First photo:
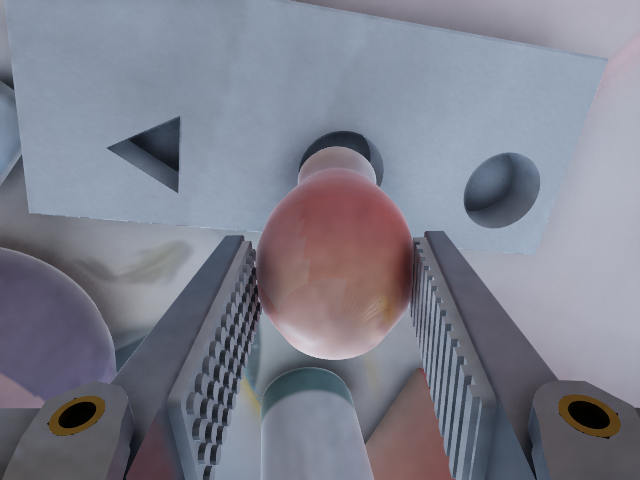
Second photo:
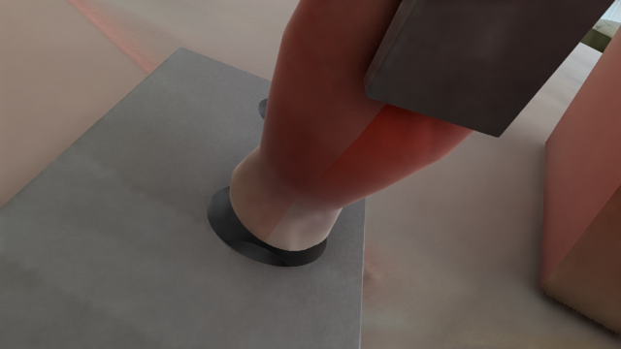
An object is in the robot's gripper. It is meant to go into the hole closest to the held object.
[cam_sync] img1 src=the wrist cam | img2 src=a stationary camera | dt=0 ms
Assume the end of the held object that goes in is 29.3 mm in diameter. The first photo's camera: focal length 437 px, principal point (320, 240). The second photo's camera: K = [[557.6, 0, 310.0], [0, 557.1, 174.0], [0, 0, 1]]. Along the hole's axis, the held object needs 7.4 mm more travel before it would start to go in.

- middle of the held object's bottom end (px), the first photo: (336, 180)
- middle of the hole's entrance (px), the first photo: (341, 174)
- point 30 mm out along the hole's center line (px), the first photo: (358, 199)
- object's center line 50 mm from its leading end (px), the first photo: (335, 265)
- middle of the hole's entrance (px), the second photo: (268, 222)
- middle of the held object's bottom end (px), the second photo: (277, 206)
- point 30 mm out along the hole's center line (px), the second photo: (307, 123)
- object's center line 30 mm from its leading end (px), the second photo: (343, 122)
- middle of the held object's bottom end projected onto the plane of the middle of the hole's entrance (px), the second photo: (268, 229)
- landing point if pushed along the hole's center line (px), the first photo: (333, 174)
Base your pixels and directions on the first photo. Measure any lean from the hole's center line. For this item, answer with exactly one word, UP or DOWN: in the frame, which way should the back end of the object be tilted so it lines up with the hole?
UP
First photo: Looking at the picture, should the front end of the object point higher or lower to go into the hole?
lower
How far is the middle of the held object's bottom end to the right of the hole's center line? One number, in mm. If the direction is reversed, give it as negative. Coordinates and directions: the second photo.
1
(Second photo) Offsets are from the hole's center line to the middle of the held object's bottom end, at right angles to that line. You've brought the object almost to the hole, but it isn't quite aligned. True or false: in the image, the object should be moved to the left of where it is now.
True
